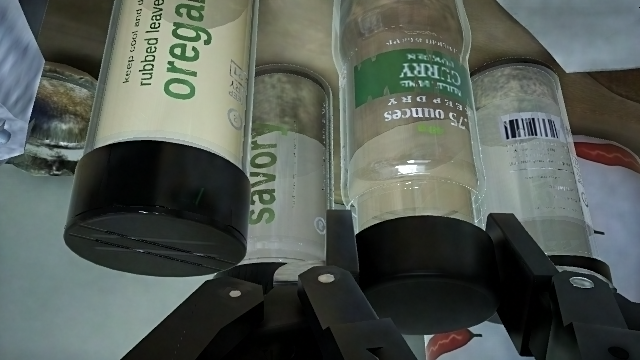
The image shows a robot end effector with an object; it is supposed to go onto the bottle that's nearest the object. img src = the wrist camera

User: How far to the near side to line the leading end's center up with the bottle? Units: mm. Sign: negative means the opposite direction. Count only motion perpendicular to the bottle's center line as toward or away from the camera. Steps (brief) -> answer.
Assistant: Leading end at (418, 252), bottle at (416, 237)
Gap along the axis ≈ 4.3 mm
Pushed straight on, it lands at (417, 238)
Its miss has a component of 0.2 px to the far side
Scale that way ≈ 1.33 px/mm
Offset = 0.2 / 1.33 = 0.2 mm
Answer: 0.2
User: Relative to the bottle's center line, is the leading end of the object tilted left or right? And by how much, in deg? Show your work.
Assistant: Leading end at (418, 252)
10 mm back along its center line: (420, 285)
If it were straight, that would be at (421, 287)
The difference has a component of 0.3 px left
At about 3.76 px/mm, that's 0.3 / 3.76 = 0.1 mm
Its rear end leans asin(0.1 / 10) = 1° that way, so its leading end points right
Answer: Right, 1°
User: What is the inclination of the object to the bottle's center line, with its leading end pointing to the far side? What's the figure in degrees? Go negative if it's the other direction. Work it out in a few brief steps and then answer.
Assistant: If it were straight, the object would be seen about 70° from end-on
It's seen about 62° from end-on
Its rear end leans 70 - 62 = 8° to the near side, so its leading end points to the far side
Answer: 8
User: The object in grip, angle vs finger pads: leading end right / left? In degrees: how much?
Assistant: Right, 1°
